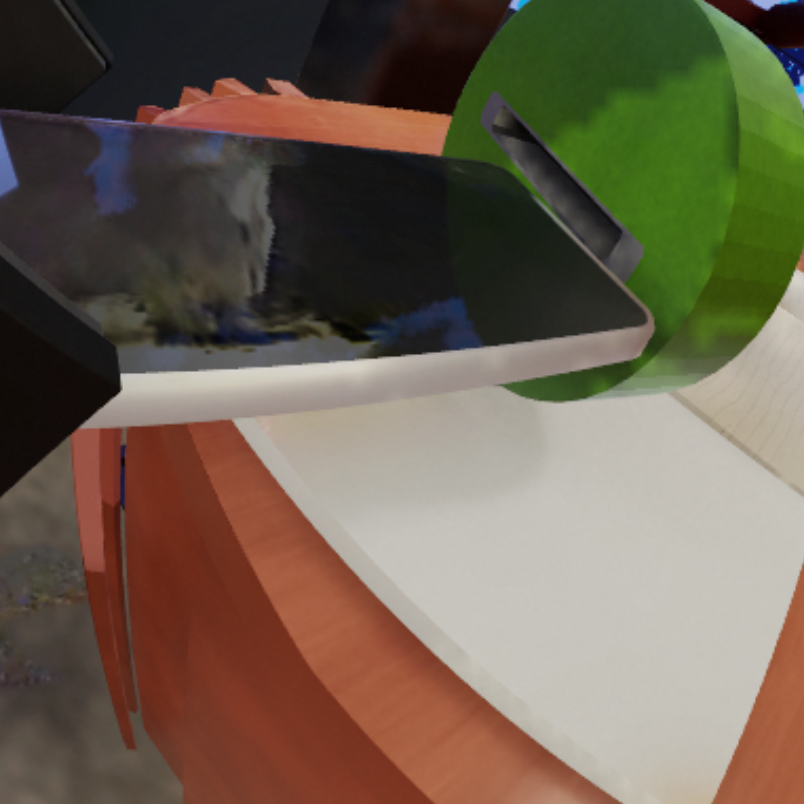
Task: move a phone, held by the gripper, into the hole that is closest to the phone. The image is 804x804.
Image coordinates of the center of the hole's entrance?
(546, 173)

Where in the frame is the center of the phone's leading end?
(569, 249)

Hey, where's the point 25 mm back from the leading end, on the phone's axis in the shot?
(493, 249)

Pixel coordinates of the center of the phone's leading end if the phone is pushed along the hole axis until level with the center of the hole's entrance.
(592, 252)

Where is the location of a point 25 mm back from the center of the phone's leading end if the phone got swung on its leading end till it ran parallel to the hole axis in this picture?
(492, 237)

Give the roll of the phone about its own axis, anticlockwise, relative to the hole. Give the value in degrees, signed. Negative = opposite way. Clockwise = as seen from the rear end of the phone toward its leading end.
1

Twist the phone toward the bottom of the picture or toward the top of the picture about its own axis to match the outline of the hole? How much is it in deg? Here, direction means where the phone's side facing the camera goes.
Down, 1°

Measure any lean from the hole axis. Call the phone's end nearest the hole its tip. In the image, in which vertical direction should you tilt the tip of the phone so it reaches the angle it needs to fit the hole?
Down

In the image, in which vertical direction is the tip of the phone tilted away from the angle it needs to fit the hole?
Up

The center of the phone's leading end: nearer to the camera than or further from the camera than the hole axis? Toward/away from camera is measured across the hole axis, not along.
Nearer

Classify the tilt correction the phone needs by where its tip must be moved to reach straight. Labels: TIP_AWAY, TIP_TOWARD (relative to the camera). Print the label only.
TIP_TOWARD

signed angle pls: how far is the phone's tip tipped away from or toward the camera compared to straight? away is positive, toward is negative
+3°

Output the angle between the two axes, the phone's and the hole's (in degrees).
7°

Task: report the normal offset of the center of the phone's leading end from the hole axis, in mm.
33.1 mm
